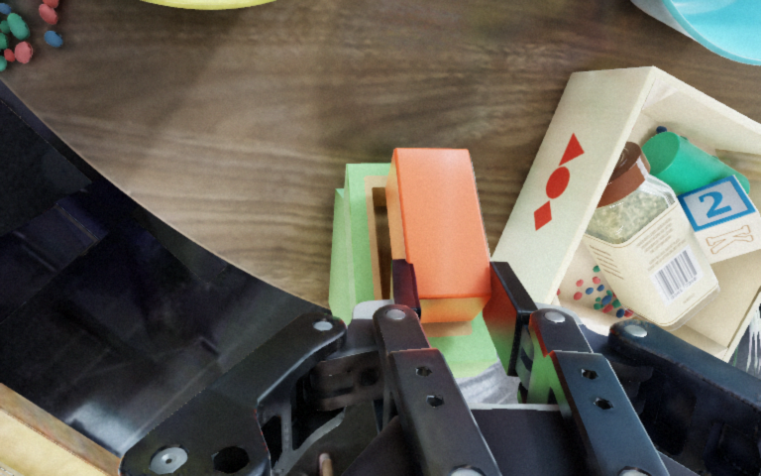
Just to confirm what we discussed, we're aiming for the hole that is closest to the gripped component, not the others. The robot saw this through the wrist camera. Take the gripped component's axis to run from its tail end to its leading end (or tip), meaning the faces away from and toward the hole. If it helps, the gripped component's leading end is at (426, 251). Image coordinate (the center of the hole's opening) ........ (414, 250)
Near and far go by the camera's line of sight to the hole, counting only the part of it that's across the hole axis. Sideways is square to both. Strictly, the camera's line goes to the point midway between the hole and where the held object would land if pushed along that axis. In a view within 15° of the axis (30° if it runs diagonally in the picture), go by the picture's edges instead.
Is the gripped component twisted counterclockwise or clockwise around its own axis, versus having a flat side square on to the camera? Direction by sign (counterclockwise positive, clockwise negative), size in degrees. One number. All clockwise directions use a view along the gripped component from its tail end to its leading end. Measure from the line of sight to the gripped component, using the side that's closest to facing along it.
32.4
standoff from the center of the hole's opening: 0.8 mm
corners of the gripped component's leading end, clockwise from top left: (384, 187), (450, 188), (473, 321), (398, 324)
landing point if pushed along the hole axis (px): (426, 252)
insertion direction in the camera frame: [-0.11, 0.44, 0.89]
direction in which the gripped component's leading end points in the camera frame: [-0.14, 0.44, 0.89]

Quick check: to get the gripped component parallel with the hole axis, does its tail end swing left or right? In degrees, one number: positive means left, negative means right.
1.5
